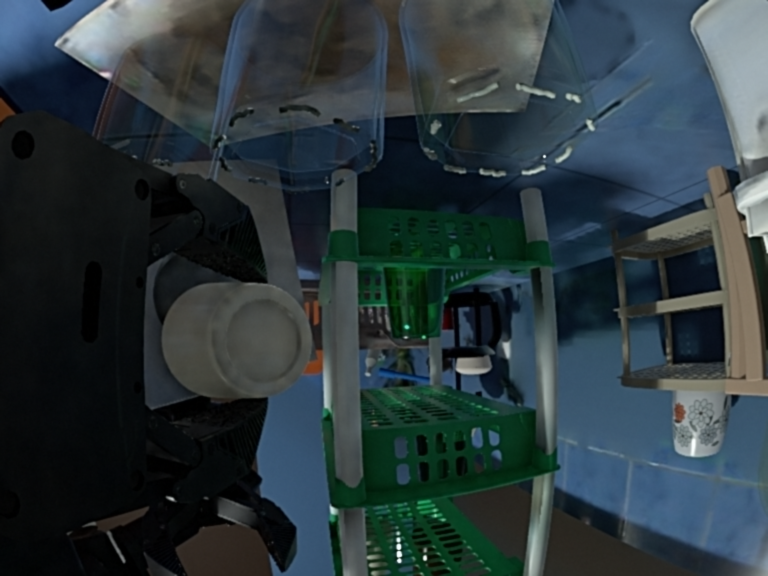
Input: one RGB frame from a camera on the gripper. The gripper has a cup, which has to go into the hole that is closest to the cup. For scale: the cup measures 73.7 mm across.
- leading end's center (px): (216, 340)
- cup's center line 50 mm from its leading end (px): (241, 340)
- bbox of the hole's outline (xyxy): [153, 237, 261, 350]
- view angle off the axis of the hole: 12°
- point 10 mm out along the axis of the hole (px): (211, 291)
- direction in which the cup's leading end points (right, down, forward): [-0.67, 0.13, 0.73]
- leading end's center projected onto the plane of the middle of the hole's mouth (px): (214, 340)
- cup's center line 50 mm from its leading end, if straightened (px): (235, 340)
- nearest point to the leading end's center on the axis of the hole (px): (210, 291)
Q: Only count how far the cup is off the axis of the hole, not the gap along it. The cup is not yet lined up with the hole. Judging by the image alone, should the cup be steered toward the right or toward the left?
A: Toward the left
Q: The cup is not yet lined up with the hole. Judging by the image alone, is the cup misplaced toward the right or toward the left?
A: Toward the right
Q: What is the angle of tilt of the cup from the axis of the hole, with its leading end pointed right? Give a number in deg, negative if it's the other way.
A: -4
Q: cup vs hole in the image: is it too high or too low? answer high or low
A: low
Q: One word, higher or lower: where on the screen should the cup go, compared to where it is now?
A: higher
